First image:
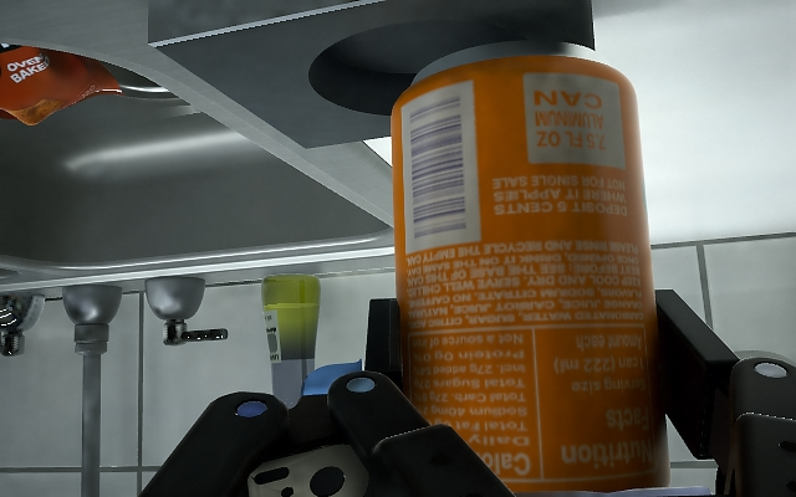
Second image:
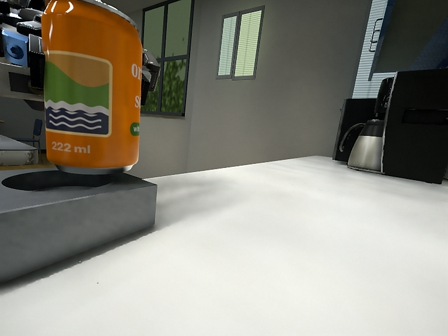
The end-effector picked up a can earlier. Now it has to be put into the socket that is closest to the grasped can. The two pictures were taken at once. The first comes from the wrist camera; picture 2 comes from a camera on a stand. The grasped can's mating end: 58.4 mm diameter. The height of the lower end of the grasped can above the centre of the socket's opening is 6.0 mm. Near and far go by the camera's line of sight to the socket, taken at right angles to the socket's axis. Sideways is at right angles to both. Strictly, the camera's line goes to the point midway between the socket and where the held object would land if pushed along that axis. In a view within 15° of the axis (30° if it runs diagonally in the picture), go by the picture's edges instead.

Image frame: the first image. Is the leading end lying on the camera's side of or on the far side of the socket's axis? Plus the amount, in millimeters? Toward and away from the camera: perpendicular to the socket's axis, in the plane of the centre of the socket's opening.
camera's side, 5.2 mm

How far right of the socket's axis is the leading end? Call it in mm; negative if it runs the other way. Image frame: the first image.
+20.9

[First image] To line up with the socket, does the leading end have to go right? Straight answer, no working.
no

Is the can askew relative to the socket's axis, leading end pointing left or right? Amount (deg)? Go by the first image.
right, 1 deg

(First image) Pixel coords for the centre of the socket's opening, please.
[424, 75]

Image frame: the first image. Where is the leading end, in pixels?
[509, 82]

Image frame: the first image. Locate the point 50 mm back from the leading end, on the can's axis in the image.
[520, 285]

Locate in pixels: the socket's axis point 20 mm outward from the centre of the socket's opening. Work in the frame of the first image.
[428, 150]

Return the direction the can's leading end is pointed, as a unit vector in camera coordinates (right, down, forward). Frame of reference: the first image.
[-0.03, -0.99, 0.16]

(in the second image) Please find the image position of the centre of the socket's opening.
[65, 178]

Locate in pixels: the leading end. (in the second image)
[97, 167]

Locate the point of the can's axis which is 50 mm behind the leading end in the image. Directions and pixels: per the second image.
[97, 100]

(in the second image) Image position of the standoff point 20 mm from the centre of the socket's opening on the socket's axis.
[65, 149]

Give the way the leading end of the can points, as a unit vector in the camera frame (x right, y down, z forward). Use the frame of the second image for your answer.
[-0.11, 0.98, 0.17]

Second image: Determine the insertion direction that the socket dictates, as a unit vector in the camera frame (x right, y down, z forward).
[-0.12, 0.98, 0.16]

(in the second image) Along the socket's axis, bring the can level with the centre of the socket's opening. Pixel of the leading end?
[97, 175]

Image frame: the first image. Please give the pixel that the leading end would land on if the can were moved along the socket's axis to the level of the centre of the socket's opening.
[507, 59]

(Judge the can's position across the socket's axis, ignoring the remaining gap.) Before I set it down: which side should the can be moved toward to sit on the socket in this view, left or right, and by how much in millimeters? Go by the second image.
Left, 19.0 millimeters

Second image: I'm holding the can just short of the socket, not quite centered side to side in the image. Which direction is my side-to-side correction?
Leftward.
